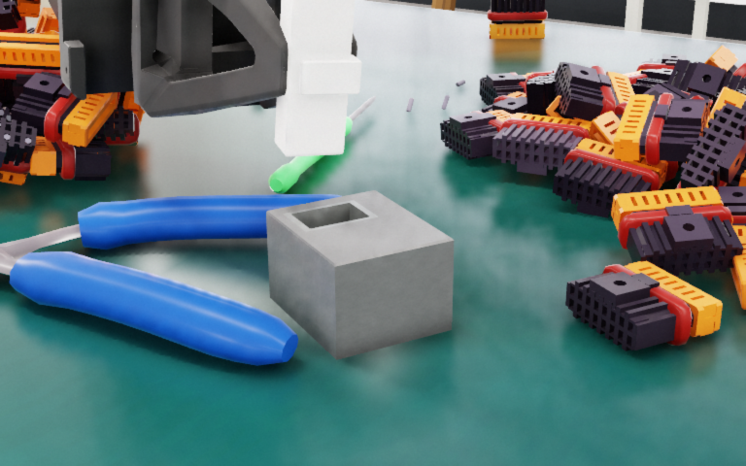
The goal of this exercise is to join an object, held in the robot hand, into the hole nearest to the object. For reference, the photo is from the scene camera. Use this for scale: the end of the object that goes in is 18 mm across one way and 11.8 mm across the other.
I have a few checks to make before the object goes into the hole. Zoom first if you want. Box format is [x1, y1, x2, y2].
[120, 0, 530, 410]
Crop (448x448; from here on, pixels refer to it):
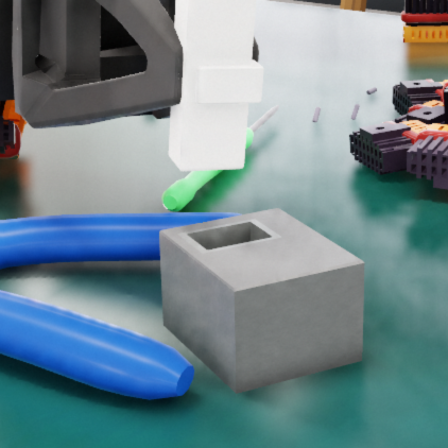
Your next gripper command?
Tilt the object's top 5° left, pivoting on its leading end. Roll it 9° counterclockwise, as seen from its top. Shift the object 0.6 cm right and 0.7 cm toward the camera. Then slide it straight in.
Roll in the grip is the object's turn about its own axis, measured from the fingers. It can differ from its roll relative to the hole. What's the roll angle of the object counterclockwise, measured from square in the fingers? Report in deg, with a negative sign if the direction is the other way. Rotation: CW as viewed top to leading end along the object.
-8
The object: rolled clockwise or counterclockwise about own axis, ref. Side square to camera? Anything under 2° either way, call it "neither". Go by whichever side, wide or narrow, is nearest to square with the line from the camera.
counterclockwise
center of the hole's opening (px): x=229, y=235
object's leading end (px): x=205, y=163
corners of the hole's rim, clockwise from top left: x=186, y=234, x=250, y=221, x=273, y=236, x=207, y=250
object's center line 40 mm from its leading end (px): x=214, y=17
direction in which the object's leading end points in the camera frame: [-0.08, 0.92, 0.40]
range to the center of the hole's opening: 33.1 cm
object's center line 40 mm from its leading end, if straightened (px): x=201, y=16
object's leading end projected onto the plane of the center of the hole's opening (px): x=207, y=226
